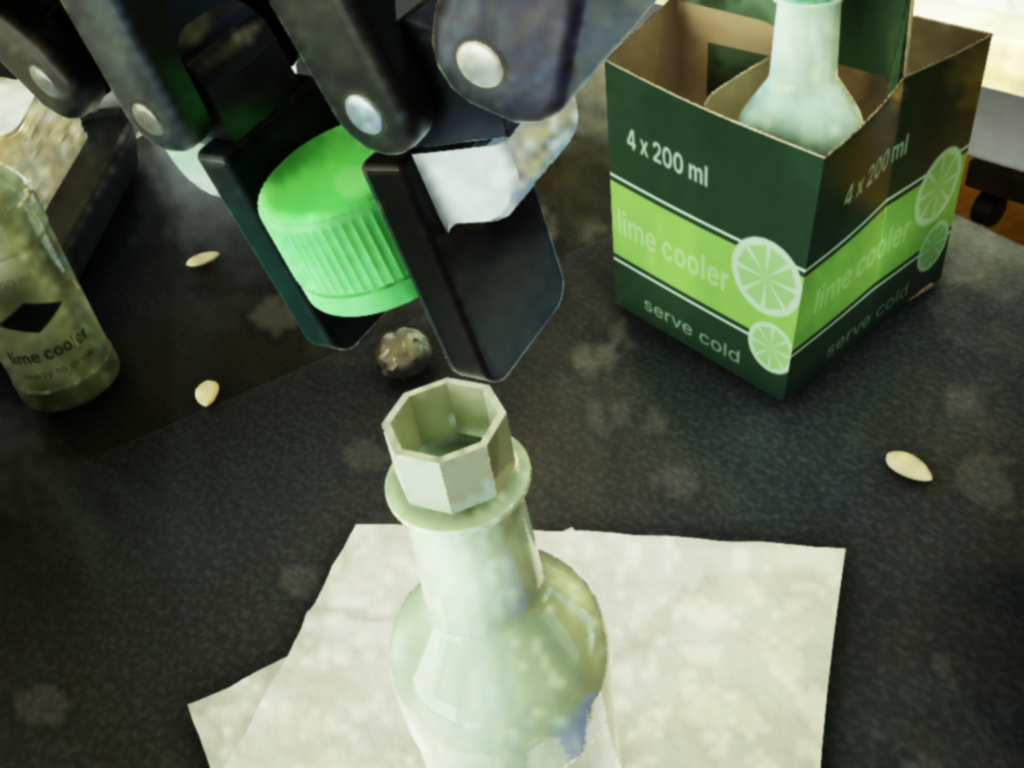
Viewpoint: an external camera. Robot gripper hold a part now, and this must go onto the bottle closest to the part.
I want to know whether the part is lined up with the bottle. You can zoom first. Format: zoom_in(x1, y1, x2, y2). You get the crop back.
zoom_in(60, 40, 630, 610)
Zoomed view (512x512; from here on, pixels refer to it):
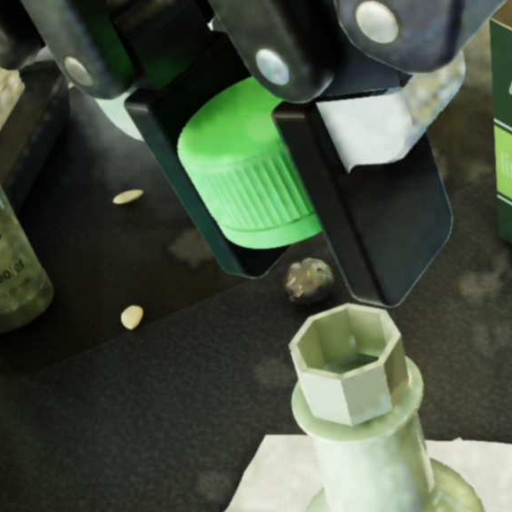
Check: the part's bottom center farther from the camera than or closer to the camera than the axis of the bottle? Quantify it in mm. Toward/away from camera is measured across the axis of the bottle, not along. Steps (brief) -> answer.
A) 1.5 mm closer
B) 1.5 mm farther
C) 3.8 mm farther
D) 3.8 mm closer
Bottom at (296, 193), bottle at (343, 339)
Gap along the axis ≈ 33.8 mm
Pushed straight on, it lands at (333, 347)
Its miss has a component of 5.4 px closer to the camera
Scale that way ≈ 3.58 px/mm
Offset = 5.4 / 3.58 = 1.5 mm
Final answer: A
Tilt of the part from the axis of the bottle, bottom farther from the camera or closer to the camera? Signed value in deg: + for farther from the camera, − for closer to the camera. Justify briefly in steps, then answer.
If it were straight, the part would be seen about 59° from end-on
It's seen about 59° from end-on
Its top leans 59 - 59 = 0°
Final answer: 0
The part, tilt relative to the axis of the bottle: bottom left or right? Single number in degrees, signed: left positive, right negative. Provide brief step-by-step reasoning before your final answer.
Bottom at (296, 193)
10 mm back along its center line: (270, 142)
If it were straight, that would be at (283, 138)
The difference has a component of 13.3 px left
At about 6.63 px/mm, that's 13.3 / 6.63 = 2.0 mm
Its top leans asin(2.0 / 10) = 12° that way, so its bottom points right
Final answer: -12
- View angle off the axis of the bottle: 48°
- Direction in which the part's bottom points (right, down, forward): [0.31, 0.69, 0.65]
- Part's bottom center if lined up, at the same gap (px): (308, 186)
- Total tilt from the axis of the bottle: 12°
